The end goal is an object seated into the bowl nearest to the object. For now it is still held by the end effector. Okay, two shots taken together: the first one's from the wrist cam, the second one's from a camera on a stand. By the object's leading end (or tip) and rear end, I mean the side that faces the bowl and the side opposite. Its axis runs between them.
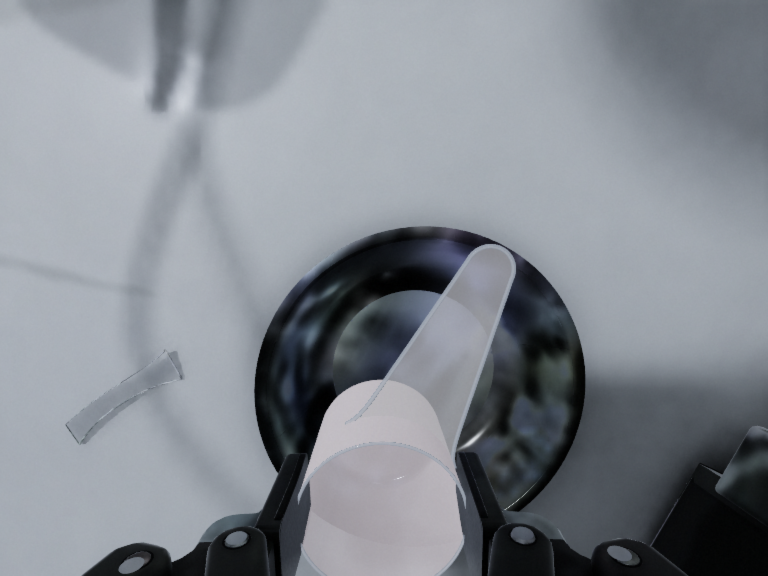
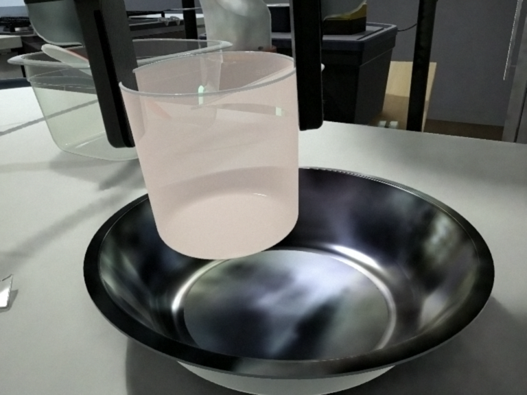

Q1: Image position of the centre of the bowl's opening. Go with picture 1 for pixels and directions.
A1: (424, 394)

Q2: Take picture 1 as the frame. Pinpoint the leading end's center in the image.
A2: (380, 431)

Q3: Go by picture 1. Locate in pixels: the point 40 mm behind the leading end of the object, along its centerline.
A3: (381, 502)

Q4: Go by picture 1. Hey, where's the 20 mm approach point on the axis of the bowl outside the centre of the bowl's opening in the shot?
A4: (433, 415)

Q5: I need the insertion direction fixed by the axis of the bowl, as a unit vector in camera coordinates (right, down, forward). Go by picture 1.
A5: [-0.07, -0.14, 0.99]

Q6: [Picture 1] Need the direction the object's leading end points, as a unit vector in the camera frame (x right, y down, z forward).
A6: [-0.01, -0.21, 0.98]

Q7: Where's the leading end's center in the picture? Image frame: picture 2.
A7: (229, 222)

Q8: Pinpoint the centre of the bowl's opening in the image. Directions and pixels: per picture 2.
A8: (284, 230)

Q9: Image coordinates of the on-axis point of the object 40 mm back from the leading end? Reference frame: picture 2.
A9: (213, 99)

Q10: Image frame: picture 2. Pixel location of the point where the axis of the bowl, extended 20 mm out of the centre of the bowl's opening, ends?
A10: (284, 177)

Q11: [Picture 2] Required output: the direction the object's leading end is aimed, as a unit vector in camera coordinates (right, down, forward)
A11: [0.07, 0.88, 0.47]

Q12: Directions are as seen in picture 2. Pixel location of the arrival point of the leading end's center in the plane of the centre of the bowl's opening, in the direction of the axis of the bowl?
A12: (230, 247)

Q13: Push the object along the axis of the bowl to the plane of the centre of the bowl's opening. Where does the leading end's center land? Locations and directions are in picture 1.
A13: (379, 421)

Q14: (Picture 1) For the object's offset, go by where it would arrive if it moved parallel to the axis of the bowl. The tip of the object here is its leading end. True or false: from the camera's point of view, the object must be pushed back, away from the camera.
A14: False

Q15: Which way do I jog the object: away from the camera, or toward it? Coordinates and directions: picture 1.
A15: toward

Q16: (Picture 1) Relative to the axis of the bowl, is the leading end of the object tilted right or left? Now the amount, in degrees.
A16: right, 4 deg

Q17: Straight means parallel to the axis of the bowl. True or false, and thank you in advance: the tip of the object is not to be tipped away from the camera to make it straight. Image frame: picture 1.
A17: False

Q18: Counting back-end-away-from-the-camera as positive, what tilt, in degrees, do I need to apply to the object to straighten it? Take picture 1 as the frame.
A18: -3 degrees
